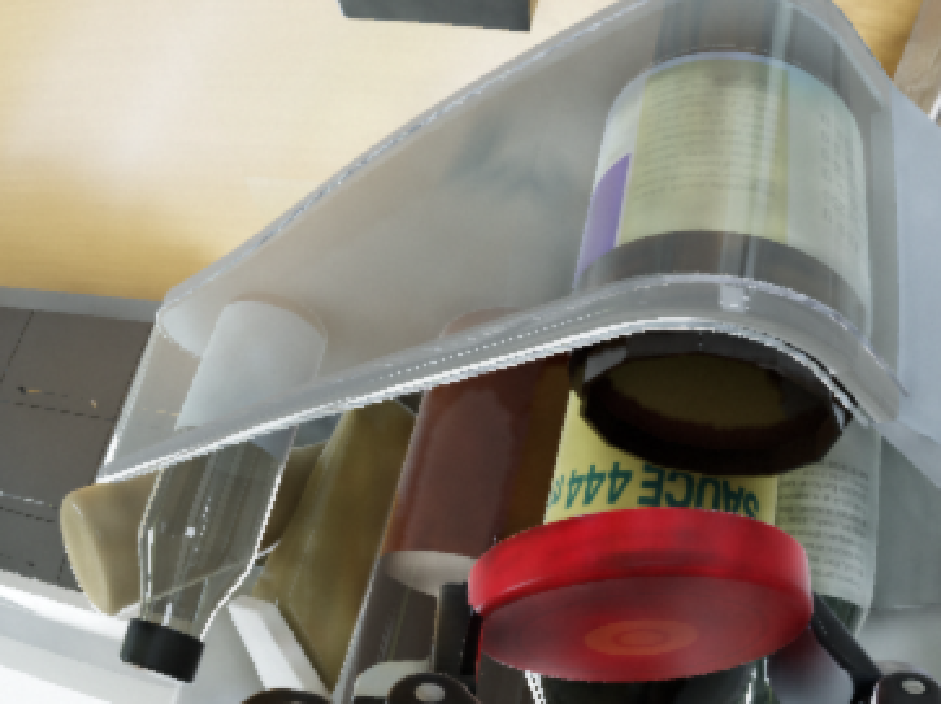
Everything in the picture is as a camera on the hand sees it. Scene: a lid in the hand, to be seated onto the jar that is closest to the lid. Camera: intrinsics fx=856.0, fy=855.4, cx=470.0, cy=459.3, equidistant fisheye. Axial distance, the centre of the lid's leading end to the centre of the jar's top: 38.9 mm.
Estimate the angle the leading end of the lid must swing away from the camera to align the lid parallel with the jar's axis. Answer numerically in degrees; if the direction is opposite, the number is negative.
-6
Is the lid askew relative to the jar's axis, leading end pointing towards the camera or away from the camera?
Away
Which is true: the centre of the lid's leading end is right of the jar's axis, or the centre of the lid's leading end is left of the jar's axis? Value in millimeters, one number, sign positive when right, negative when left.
-10
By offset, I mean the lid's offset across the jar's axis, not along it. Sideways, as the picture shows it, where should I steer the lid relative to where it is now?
Further right
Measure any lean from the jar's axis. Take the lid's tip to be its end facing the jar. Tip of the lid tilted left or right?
Left
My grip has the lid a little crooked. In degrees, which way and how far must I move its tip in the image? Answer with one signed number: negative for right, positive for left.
-12°
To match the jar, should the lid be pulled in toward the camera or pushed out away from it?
Pushed out
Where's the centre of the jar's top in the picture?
(708, 424)
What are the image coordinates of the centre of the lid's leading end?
(638, 583)
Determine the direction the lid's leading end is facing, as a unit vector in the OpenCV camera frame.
[0.03, -0.86, 0.50]
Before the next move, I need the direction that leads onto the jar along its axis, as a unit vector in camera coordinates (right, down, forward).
[0.21, -0.91, 0.36]
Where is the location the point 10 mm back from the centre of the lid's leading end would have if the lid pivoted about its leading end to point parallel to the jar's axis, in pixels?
(630, 634)
